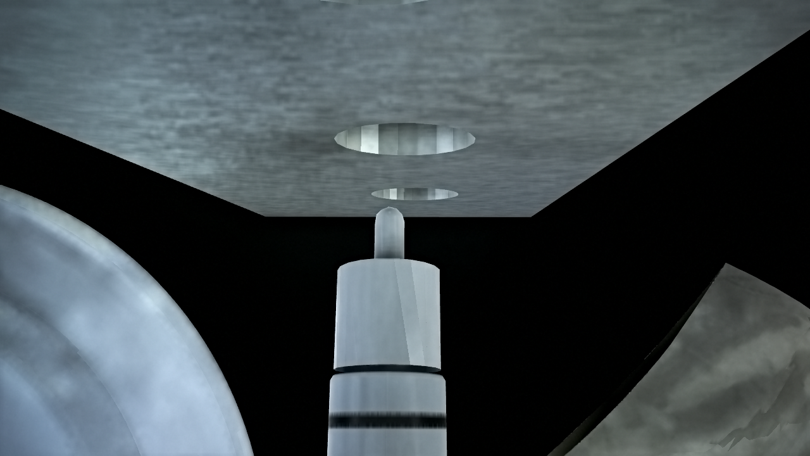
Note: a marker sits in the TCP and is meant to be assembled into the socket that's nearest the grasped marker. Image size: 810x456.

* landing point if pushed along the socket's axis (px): (390, 139)
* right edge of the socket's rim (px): (475, 141)
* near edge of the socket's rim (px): (405, 122)
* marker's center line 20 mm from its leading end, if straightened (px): (388, 390)
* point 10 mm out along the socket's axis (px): (404, 228)
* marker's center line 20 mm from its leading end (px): (387, 393)
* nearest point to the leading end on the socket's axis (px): (404, 208)
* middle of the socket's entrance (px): (404, 140)
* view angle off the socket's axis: 77 degrees
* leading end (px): (389, 207)
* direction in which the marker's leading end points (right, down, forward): [0.00, -0.95, 0.31]

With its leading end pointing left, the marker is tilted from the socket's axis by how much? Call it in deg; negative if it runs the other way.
0

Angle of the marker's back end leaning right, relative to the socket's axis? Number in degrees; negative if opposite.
0

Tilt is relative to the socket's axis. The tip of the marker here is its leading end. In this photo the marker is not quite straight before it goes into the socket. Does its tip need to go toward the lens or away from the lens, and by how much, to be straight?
Toward the lens, 13°

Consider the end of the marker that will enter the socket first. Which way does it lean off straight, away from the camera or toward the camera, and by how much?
Away from the camera, 13°
